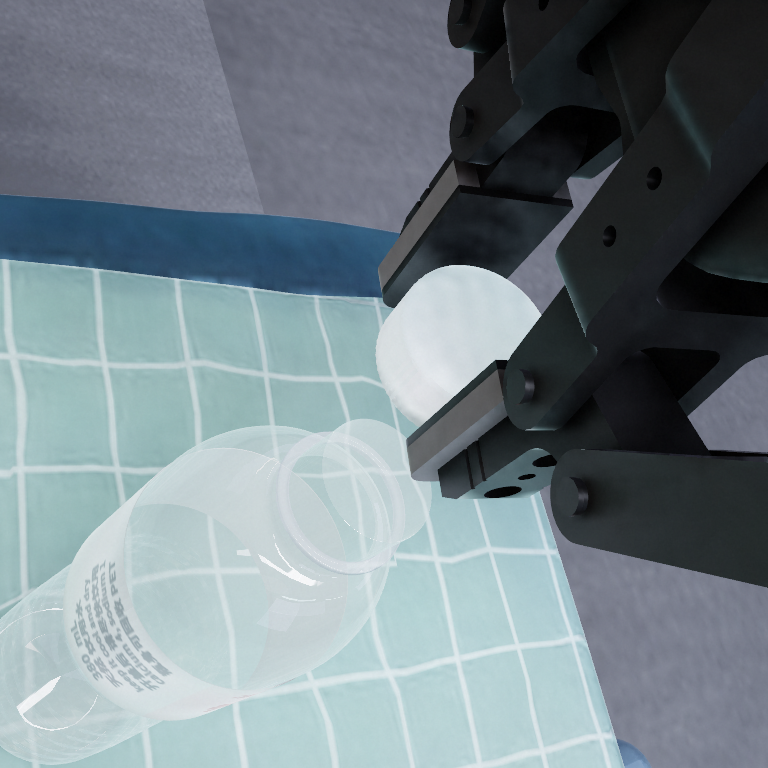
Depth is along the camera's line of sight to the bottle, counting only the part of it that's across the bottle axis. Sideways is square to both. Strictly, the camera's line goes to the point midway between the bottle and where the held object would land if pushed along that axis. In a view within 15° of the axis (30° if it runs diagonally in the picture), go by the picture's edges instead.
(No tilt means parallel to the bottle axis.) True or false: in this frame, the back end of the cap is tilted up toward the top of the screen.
True

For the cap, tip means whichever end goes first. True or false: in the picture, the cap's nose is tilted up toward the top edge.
False

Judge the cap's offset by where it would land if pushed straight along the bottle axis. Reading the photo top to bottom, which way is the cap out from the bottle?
Toward the top

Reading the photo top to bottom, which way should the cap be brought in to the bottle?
Toward the bottom

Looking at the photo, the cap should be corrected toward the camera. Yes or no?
Yes

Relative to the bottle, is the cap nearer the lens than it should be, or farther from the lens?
Farther

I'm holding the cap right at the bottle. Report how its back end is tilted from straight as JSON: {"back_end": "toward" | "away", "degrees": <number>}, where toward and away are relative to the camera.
{"back_end": "toward", "degrees": 11}
